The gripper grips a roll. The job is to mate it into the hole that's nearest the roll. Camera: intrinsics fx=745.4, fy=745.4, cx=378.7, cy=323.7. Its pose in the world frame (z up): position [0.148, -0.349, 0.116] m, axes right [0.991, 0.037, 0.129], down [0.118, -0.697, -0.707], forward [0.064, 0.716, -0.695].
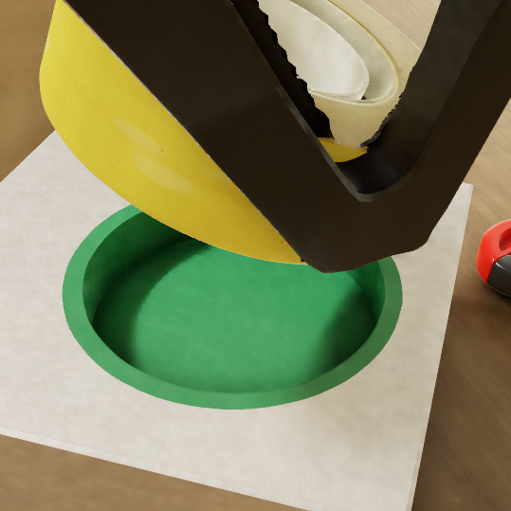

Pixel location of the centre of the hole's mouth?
(238, 278)
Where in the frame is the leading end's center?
(234, 136)
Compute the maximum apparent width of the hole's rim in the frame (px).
301
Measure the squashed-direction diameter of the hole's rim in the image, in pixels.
201
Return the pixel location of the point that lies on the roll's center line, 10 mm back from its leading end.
(259, 79)
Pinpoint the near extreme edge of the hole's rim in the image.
(239, 393)
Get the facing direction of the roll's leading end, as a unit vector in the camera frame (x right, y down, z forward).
[-0.47, 0.66, 0.58]
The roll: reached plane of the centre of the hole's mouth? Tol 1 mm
No
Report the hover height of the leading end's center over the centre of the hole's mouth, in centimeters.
3.5
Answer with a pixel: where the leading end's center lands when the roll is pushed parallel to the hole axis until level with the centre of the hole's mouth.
(235, 304)
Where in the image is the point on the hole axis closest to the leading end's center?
(238, 112)
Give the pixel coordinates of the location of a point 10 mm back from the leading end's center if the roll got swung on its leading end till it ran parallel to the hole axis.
(233, 73)
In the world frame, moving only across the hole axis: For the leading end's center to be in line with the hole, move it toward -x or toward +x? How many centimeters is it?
0.1 cm -x
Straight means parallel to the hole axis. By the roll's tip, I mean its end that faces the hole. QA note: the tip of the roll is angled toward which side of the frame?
Left
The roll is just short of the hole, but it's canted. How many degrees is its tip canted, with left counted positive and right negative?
+21°
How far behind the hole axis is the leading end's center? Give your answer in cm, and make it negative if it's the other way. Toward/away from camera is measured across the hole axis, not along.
-0.7
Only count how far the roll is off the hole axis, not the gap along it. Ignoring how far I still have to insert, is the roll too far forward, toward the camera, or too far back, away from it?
It's too far forward.
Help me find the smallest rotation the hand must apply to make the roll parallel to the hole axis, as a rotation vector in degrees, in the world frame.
[3, -21, 0]
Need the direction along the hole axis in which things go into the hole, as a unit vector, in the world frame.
[0.00, 0.00, -1.00]
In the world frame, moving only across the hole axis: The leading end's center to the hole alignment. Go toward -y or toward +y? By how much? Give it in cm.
0.7 cm +y
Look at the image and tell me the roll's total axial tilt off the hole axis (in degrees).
21
